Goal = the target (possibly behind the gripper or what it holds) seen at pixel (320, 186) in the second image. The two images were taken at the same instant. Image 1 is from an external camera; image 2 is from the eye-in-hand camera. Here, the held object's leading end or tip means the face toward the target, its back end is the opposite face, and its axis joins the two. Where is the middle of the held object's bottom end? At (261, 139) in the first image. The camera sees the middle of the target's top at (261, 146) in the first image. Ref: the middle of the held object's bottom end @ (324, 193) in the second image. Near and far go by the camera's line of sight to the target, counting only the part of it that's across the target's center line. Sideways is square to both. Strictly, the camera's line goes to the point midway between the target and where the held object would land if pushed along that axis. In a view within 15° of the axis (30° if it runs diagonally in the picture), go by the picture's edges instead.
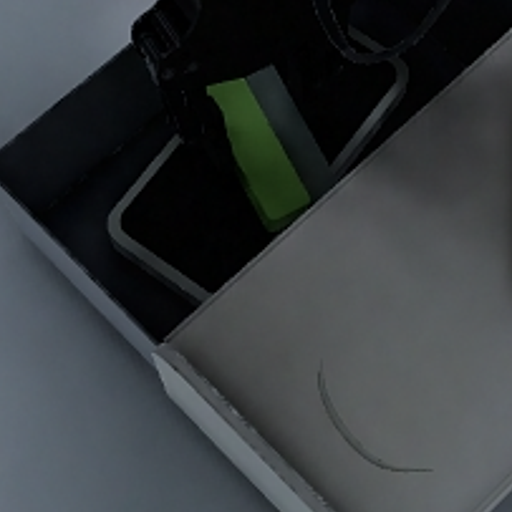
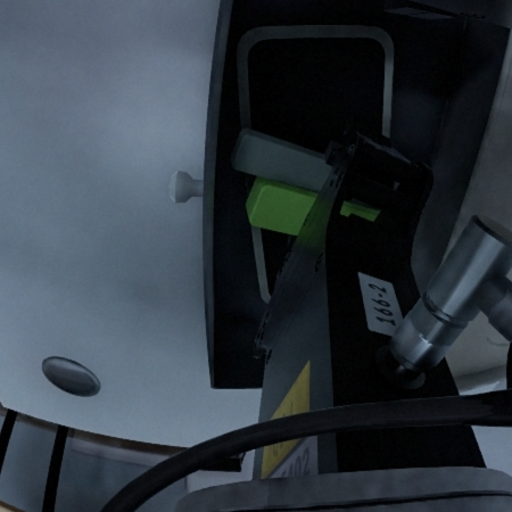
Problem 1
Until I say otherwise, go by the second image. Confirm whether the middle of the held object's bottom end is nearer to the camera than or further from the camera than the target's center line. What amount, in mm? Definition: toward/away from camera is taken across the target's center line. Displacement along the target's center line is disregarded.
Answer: Further, 1 mm

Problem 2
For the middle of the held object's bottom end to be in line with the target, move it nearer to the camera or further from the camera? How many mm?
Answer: Nearer, 1 mm

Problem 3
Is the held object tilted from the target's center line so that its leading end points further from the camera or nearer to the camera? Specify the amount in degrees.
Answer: Nearer, 5°

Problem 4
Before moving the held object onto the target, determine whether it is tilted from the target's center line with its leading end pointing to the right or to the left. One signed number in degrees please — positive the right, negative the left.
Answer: -3

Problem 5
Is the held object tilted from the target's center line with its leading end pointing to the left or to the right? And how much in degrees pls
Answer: Left, 3°
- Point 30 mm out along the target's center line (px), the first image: (262, 109)
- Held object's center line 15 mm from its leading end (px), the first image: (263, 123)
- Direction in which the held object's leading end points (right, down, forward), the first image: [-0.05, 0.10, 0.99]
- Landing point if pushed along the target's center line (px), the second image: (321, 187)
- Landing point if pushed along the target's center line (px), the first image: (261, 147)
